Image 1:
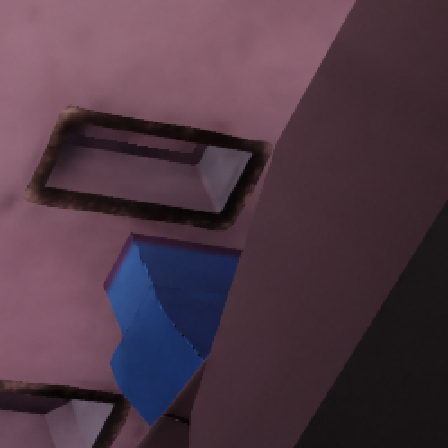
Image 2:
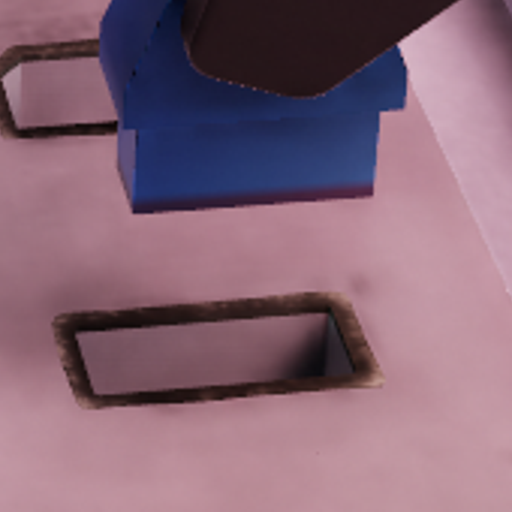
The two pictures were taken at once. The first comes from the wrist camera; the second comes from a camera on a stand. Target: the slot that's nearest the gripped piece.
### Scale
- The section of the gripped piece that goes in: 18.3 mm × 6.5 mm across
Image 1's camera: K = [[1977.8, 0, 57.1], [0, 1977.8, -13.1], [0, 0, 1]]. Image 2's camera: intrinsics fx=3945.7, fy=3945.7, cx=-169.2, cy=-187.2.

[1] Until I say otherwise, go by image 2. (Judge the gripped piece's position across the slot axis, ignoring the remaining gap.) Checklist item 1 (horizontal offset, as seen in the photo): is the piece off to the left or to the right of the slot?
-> Right
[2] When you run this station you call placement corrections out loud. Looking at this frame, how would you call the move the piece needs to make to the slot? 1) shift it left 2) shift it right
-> 1
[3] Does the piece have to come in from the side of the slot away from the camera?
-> No
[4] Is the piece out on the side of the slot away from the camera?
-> No
